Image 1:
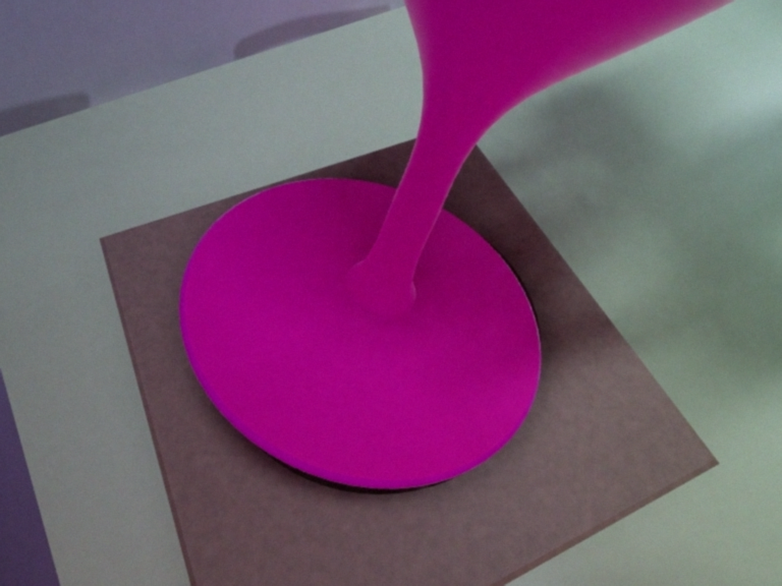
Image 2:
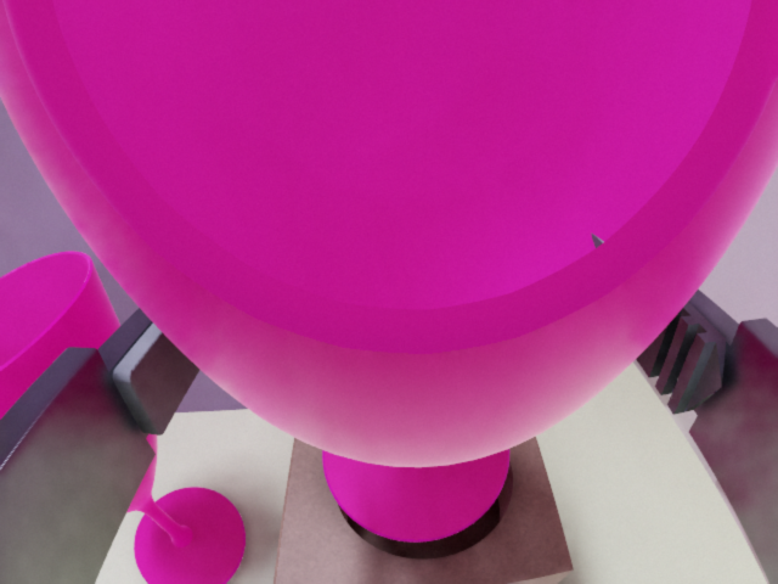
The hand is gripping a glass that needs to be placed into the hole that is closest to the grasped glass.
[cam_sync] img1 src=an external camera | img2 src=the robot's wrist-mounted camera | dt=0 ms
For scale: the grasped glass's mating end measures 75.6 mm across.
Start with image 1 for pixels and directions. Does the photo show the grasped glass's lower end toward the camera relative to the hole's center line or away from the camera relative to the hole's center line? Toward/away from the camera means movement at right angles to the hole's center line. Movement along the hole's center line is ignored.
toward
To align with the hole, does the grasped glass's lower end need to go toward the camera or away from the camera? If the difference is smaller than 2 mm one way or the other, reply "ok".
away
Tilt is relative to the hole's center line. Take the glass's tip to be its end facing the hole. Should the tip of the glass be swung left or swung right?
It should be swung right.
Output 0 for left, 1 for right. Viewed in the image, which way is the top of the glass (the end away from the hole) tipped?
1
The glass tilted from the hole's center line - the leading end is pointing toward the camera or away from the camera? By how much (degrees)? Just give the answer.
toward, 6.7 degrees
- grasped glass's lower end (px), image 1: (372, 308)
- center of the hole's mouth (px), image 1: (379, 326)
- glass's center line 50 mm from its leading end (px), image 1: (458, 108)
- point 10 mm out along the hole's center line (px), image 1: (380, 305)
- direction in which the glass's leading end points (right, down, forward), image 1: [-0.27, 0.59, 0.76]
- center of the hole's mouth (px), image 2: (423, 475)
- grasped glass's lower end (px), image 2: (416, 449)
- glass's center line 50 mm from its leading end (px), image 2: (416, 398)
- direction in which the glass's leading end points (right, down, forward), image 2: [0.06, 0.65, 0.76]
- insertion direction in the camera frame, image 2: [0.06, 0.82, 0.56]
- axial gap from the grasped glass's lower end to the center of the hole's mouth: 16 mm
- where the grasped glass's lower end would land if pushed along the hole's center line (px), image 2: (416, 469)
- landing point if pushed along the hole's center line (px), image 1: (371, 342)
